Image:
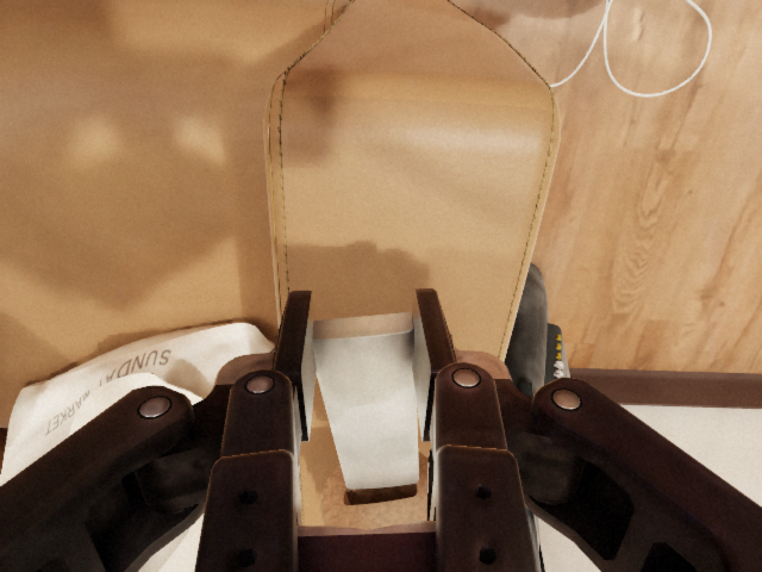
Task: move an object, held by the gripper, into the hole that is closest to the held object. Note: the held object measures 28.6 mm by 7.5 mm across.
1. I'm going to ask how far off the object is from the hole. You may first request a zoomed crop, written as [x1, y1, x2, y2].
[220, 220, 520, 520]
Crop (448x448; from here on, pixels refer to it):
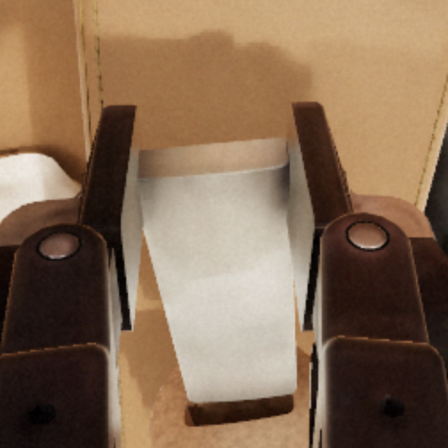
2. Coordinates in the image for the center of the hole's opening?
(238, 407)
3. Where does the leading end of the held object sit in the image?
(242, 387)
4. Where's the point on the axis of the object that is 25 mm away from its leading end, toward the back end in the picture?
(235, 339)
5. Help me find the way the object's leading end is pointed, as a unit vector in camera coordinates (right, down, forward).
[0.07, 0.72, 0.69]
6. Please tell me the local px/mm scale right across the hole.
3.8
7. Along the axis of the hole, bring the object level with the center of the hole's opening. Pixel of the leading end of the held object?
(245, 398)
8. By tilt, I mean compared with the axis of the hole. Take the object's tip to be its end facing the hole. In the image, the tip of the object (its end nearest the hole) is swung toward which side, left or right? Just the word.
left
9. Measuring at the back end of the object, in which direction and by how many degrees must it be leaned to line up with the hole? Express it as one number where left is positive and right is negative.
+4°
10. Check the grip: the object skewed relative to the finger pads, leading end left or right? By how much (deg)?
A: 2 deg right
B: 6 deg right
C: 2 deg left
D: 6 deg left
B
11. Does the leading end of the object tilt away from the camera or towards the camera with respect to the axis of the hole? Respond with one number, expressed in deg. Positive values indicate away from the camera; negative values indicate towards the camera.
13
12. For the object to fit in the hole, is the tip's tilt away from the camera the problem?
Yes
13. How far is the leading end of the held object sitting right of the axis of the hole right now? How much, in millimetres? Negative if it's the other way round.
2.5
